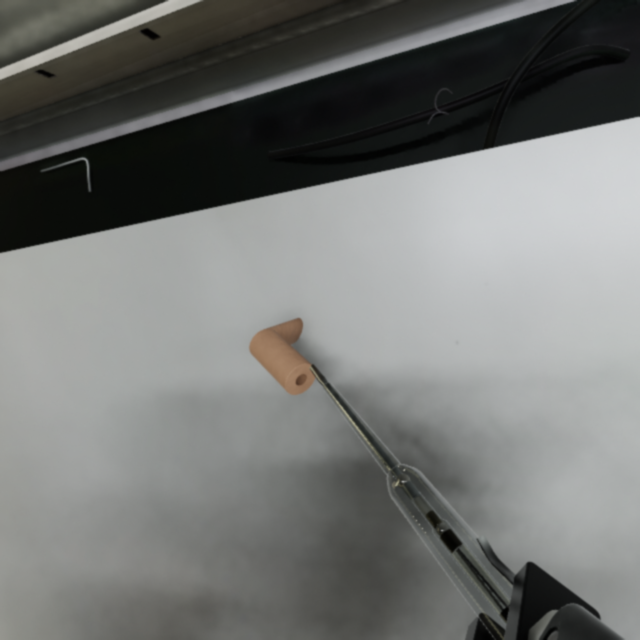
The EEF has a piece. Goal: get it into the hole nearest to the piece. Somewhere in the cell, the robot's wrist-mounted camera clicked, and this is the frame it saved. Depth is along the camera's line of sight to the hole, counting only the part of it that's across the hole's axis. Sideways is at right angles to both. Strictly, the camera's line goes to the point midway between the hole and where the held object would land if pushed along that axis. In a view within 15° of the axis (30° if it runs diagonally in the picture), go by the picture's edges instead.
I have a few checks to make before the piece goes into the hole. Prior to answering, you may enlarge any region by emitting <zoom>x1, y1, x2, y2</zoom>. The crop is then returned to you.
<zoom>270, 320, 370, 420</zoom>
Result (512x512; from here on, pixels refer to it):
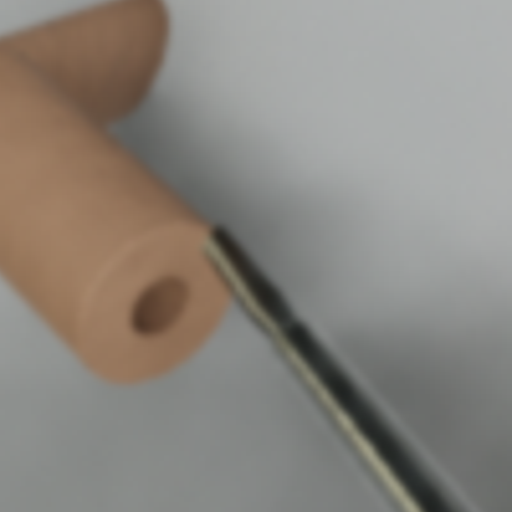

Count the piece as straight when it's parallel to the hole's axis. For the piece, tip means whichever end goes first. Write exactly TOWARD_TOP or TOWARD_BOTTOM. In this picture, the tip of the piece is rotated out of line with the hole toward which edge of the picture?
TOWARD_TOP

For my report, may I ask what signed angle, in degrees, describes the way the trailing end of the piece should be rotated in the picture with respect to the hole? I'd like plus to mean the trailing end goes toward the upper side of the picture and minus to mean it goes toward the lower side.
+6.6°

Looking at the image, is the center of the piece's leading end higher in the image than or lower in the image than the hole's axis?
Higher
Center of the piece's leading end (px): [210, 236]
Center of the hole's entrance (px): [160, 306]
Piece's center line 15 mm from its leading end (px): [301, 349]
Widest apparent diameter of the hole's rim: 69 px
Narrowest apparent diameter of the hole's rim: 44 px
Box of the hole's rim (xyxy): [130, 276, 188, 335]
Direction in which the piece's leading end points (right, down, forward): [-0.52, -0.56, 0.65]
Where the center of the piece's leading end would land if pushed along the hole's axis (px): [194, 221]
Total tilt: 7.5°
